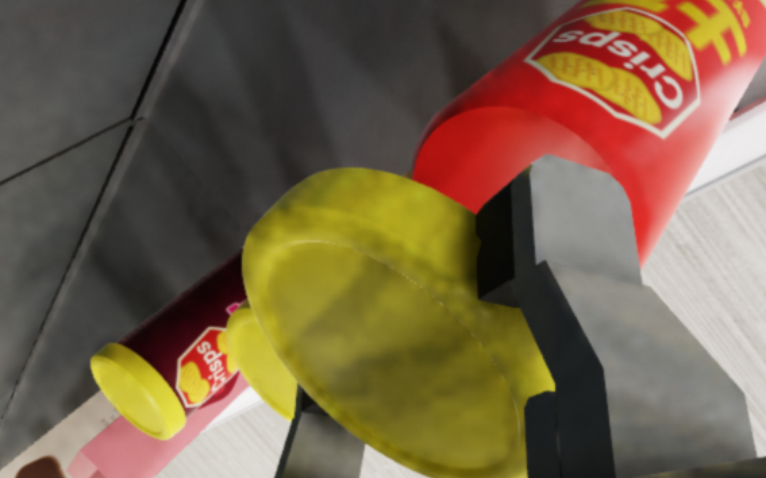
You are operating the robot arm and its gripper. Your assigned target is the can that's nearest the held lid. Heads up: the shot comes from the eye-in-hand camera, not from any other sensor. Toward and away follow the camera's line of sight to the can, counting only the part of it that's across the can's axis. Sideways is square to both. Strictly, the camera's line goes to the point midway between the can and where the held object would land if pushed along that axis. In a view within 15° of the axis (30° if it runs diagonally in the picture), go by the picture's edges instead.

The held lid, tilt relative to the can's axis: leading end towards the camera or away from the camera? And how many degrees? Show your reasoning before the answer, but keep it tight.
Leading end at [415, 324]
10 mm back along its center line: [387, 357]
If it were straight, that would be at [388, 355]
The difference has a component of 2.3 px away from the camera
At about 2.89 px/mm, that's 2.3 / 2.89 = 0.8 mm
Its back end leans asin(0.8 / 10) = 5° that way, so its leading end points towards the camera
Final answer: 5° towards
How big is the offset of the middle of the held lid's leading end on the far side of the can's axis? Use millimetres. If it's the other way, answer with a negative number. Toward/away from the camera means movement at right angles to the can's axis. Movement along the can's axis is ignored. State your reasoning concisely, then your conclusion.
Leading end at [415, 324], can at [513, 220]
Gap along the axis ≈ 51.6 mm
Pushed straight on, it lands at [525, 200]
Its miss has a component of 22.7 px towards the camera
Scale that way ≈ 3.11 px/mm
Offset = 22.7 / 3.11 = 7.3 mm
Final answer: -7.3
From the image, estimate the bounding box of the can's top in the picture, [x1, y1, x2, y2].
[411, 103, 637, 318]
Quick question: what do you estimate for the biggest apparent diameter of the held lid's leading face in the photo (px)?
368
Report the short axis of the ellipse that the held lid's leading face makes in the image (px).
204
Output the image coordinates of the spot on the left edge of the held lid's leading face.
[280, 209]
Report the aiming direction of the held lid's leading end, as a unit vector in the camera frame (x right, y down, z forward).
[0.56, -0.61, 0.55]
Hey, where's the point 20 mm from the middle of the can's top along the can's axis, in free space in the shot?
[476, 261]
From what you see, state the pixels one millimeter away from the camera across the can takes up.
3.0
